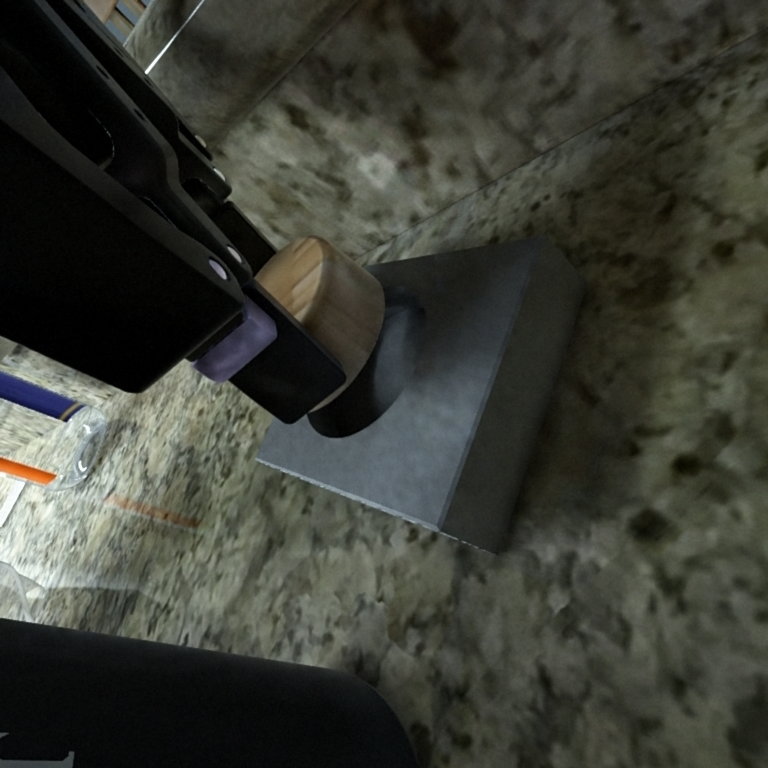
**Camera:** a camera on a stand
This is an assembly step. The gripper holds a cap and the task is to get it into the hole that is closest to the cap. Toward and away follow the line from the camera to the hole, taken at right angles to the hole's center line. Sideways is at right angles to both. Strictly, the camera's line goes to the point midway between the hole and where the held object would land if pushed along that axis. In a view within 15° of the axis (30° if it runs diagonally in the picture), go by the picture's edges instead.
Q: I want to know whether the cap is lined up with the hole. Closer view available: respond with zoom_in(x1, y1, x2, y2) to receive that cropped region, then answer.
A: zoom_in(200, 230, 460, 490)
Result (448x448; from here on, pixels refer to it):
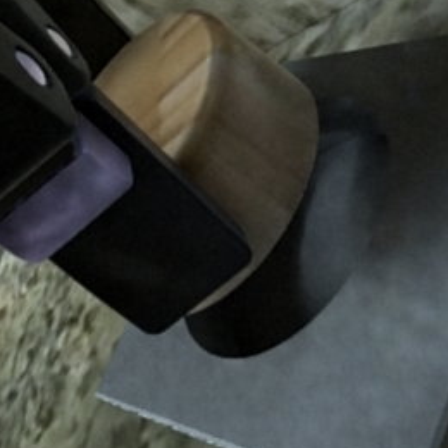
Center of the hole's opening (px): [276, 222]
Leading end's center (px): [221, 193]
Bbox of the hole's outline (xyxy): [181, 96, 389, 358]
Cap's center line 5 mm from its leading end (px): [201, 180]
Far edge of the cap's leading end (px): [172, 161]
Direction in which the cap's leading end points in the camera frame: [0.69, 0.43, 0.59]
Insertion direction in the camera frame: [0.68, 0.42, 0.59]
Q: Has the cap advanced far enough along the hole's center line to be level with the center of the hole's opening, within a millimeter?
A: No
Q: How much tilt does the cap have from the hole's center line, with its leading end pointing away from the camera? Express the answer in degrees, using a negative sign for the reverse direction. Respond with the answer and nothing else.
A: -0.4
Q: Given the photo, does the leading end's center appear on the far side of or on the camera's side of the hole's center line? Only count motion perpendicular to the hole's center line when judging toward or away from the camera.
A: Far side
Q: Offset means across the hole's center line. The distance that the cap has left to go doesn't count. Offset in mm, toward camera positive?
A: -5.3 mm
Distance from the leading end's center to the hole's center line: 5.4 mm
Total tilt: 0.4°
